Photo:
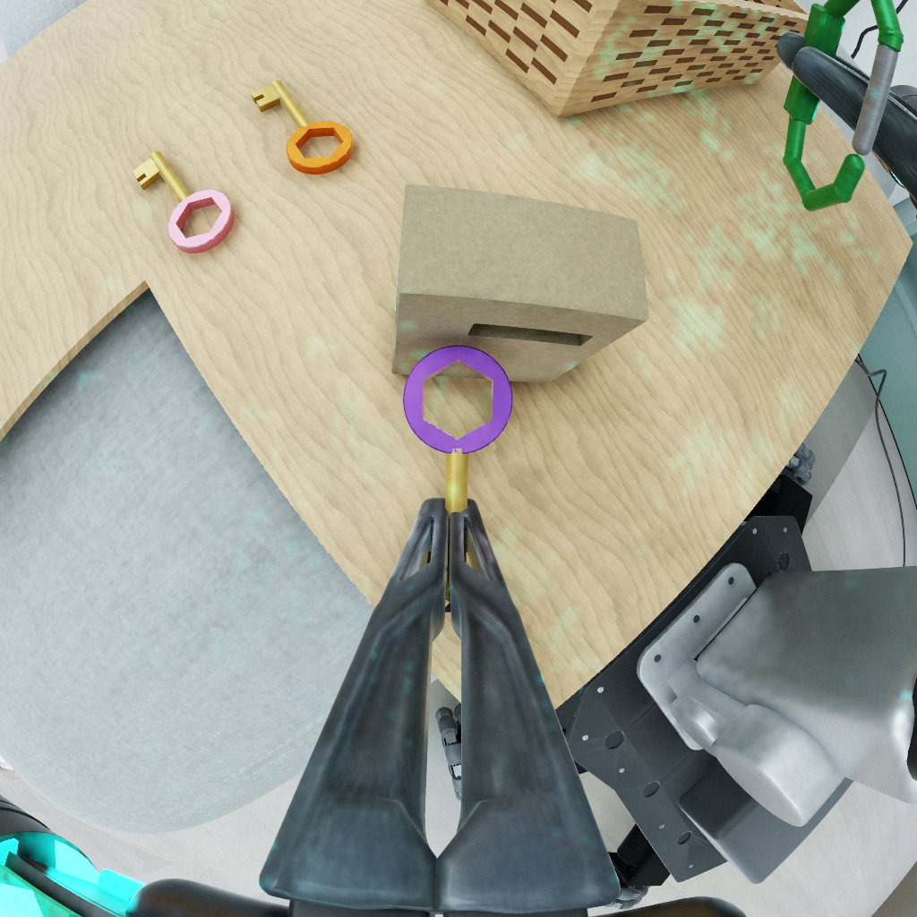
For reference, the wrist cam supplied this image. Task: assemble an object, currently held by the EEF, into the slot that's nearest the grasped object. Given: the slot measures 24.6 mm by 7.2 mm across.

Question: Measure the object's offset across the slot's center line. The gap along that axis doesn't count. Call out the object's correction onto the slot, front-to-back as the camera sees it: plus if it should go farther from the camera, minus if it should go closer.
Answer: -2.6 mm
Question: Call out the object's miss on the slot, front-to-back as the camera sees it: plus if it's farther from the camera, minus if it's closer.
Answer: +2.6 mm
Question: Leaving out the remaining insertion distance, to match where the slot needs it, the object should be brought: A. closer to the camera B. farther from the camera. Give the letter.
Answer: A
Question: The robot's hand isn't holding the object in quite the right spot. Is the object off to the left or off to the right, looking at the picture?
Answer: It's off to the left.
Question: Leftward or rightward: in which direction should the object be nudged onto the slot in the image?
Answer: Rightward
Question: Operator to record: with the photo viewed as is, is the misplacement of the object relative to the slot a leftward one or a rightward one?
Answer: Leftward
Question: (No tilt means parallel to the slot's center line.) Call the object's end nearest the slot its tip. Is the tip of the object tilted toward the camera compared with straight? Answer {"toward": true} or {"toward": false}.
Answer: {"toward": true}
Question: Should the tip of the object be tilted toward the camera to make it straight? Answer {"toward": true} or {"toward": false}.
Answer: {"toward": false}
